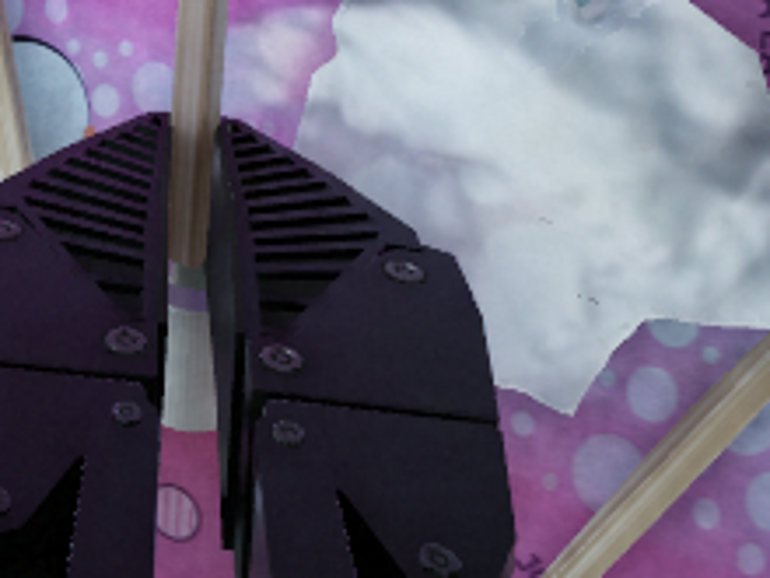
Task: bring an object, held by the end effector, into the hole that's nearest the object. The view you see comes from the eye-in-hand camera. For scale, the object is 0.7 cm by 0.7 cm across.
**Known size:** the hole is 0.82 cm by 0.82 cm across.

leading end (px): x=185, y=263
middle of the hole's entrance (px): x=194, y=274
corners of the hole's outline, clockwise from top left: x=174, y=256, x=220, y=264, x=214, y=292, x=167, y=283
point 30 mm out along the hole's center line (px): x=202, y=113
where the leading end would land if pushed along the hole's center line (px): x=185, y=279

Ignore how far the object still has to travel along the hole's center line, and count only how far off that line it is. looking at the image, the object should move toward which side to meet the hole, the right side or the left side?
the right side

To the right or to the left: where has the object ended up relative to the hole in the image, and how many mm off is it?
To the left, 2 mm

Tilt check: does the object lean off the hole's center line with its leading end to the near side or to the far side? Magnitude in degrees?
far side, 0.9 degrees

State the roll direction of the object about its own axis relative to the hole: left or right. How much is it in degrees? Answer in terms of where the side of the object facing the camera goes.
Unclear from this view: probably between 41.0 degrees left and 7.0 degrees left. A closer look or another angle would help.

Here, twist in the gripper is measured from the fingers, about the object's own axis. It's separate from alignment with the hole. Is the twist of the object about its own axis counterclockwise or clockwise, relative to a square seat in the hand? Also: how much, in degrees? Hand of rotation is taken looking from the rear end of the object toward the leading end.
Can't tell exactly from this view: somewhere between 44.0 degrees clockwise and 10.0 degrees clockwise. A closer look or another angle would help.

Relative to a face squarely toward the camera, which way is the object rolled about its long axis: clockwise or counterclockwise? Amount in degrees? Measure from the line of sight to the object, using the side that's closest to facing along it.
Hard to tell from this view: probably between 32.0 degrees clockwise and 2.0 degrees counterclockwise. I'd look again from closer, or from another side.

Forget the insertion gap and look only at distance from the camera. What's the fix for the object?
Move it away from the camera.

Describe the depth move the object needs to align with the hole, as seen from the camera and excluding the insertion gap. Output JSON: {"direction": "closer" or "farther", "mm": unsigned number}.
{"direction": "farther", "mm": 2}
